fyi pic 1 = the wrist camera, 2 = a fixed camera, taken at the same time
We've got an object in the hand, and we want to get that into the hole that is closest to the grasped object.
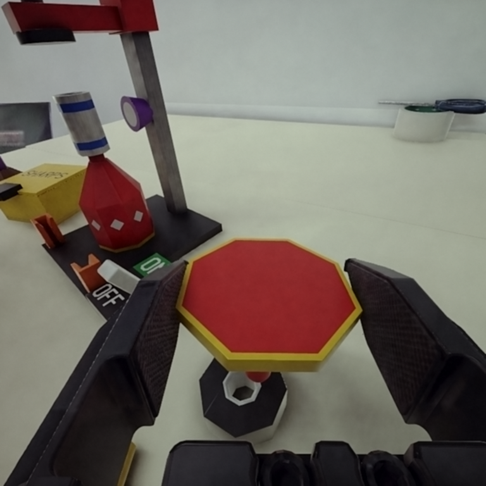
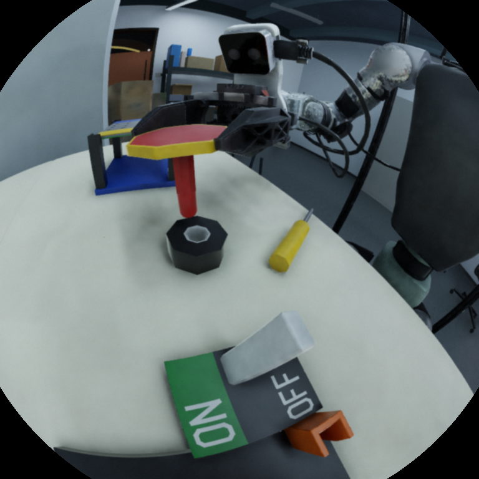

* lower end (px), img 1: (257, 372)
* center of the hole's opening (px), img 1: (241, 384)
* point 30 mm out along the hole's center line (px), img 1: (237, 353)
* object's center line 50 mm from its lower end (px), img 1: (264, 299)
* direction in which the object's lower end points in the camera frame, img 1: [-0.03, 0.84, 0.55]
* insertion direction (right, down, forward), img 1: [0.06, 0.80, 0.60]
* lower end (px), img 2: (188, 213)
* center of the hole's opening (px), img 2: (197, 233)
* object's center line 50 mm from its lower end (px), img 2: (182, 146)
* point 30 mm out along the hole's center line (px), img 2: (198, 199)
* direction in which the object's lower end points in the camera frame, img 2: [-0.05, 0.74, 0.67]
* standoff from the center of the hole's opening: 14.0 mm
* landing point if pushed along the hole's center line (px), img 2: (188, 228)
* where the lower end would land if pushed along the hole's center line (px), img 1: (258, 385)
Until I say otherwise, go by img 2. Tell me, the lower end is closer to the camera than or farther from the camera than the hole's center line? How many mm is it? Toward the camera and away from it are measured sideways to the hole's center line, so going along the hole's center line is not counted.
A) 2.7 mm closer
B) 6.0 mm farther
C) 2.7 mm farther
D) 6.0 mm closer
B
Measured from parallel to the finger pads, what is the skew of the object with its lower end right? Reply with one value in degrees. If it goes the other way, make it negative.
+2
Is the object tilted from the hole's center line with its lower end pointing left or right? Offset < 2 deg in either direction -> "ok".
right
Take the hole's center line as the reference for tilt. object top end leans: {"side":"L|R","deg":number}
{"side":"L","deg":6}
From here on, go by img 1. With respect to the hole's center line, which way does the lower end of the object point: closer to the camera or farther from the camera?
closer
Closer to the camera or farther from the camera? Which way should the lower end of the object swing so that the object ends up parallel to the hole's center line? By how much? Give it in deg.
farther, 3 deg
